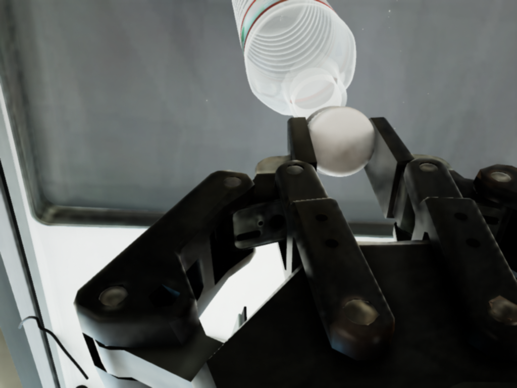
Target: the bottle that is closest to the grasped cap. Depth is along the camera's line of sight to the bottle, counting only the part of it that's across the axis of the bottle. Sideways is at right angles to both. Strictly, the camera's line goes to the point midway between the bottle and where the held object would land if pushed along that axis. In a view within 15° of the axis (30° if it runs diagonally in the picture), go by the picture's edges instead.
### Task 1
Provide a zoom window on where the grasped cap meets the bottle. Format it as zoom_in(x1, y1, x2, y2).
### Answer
zoom_in(240, 60, 410, 230)
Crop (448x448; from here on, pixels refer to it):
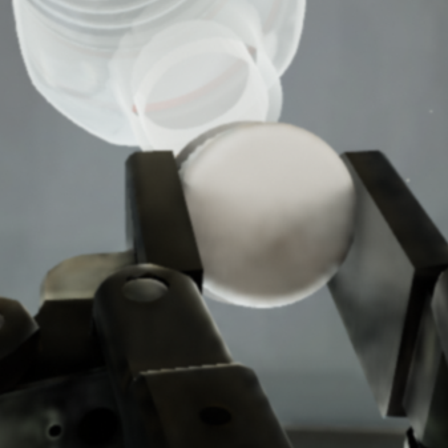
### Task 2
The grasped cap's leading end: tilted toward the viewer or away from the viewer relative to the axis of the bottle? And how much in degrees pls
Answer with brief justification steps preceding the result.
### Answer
Leading end at [245, 213]
10 mm back along its center line: [258, 215]
If it were straight, that would be at [260, 250]
The difference has a component of 27.7 px toward the viewer
At about 5.65 px/mm, that's 27.7 / 5.65 = 4.9 mm
Its back end leans asin(4.9 / 10) = 29° that way, so its leading end points away from the viewer
Answer: 29° away
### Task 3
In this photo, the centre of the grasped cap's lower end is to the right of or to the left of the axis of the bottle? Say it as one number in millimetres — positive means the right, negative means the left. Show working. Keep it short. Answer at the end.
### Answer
Leading end at [245, 213], bottle at [205, 112]
Gap along the axis ≈ 33.2 mm
Pushed straight on, it lands at [201, 110]
Its miss has a component of 3.2 px to the left
Scale that way ≈ 5.91 px/mm
Offset = 3.2 / 5.91 = 0.5 mm
Answer: -0.5
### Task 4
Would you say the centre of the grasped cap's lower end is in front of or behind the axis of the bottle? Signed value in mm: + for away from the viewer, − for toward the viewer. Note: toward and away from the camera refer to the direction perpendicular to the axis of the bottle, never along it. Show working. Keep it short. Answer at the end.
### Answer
Leading end at [245, 213], bottle at [205, 112]
Gap along the axis ≈ 33.2 mm
Pushed straight on, it lands at [201, 110]
Its miss has a component of 2.7 px toward the viewer
Scale that way ≈ 5.07 px/mm
Offset = 2.7 / 5.07 = 0.5 mm
Answer: -0.5
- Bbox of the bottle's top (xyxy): [142, 51, 268, 168]
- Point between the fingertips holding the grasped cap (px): [248, 210]
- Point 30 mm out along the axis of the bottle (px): [244, 203]
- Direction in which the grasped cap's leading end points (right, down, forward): [-0.02, -0.14, 0.99]
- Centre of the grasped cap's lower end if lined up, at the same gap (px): [249, 214]
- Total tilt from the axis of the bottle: 31°
